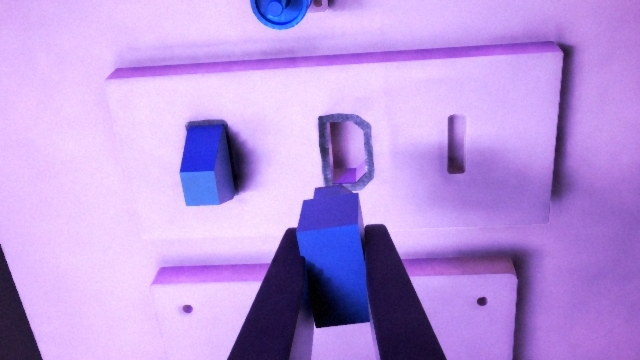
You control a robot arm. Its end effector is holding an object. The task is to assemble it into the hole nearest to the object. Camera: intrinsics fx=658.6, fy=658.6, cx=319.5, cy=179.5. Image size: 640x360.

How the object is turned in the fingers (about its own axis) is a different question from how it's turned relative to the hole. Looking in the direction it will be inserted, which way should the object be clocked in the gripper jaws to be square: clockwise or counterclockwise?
Clockwise

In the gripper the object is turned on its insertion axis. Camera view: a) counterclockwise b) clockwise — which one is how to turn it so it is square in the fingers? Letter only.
b

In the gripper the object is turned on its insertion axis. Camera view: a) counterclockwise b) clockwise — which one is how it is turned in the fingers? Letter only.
a

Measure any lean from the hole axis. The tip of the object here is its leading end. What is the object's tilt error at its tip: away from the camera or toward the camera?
The tip is off by 7° away from the camera.

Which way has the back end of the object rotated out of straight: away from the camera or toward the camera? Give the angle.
Toward the camera, 7°

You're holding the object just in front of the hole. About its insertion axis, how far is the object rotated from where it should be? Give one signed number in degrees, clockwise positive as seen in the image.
-5°

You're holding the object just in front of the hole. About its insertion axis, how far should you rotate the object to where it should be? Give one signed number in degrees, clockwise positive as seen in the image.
+5°
